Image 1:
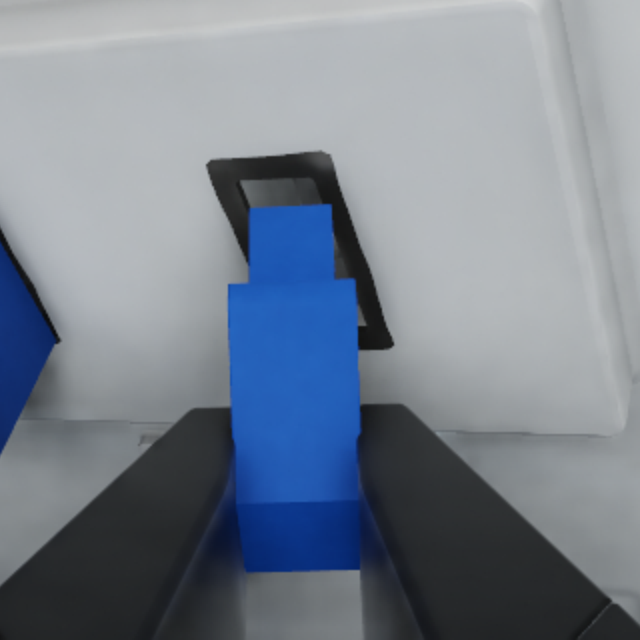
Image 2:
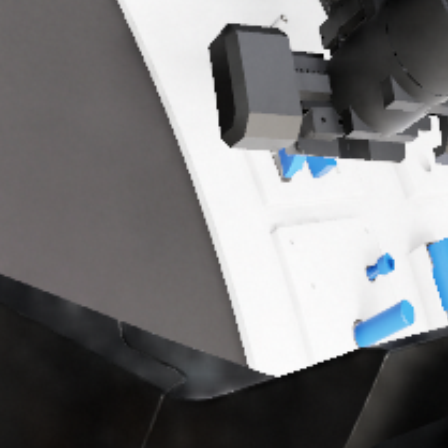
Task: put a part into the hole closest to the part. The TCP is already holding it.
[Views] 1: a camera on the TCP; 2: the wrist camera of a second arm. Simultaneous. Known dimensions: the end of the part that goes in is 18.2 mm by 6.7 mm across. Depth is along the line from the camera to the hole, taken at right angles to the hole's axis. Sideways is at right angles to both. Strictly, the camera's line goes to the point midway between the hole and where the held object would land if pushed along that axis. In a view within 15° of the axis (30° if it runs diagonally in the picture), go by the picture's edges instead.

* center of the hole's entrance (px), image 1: (304, 259)
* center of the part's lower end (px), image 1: (294, 281)
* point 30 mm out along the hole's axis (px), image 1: (205, 533)
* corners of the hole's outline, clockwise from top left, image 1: (233, 180), (313, 176), (370, 333), (295, 332)
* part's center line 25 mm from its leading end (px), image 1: (300, 529)
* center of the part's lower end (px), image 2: (285, 164)
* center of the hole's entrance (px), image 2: (280, 164)
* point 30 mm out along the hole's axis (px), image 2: (308, 141)
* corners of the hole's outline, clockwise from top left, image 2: (271, 151), (278, 150), (289, 178), (282, 178)
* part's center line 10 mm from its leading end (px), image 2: (291, 155)
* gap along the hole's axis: 5.2 mm
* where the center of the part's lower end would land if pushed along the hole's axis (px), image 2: (280, 168)
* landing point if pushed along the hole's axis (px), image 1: (309, 239)

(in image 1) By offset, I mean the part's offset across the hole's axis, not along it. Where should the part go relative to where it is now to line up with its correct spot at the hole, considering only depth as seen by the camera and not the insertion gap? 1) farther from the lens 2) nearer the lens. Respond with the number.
1

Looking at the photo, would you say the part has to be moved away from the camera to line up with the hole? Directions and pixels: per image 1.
Yes

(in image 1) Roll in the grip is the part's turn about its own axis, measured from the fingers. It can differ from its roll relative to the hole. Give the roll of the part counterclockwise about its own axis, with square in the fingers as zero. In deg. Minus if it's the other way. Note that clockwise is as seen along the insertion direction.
0

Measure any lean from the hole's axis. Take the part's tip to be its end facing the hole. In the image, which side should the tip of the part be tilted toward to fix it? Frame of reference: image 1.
Right

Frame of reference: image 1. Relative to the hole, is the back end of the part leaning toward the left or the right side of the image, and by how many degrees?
Toward the right side, 16 degrees

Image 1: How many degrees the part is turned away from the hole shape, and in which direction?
15° clockwise

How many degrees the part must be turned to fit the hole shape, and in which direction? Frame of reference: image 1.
15° counterclockwise
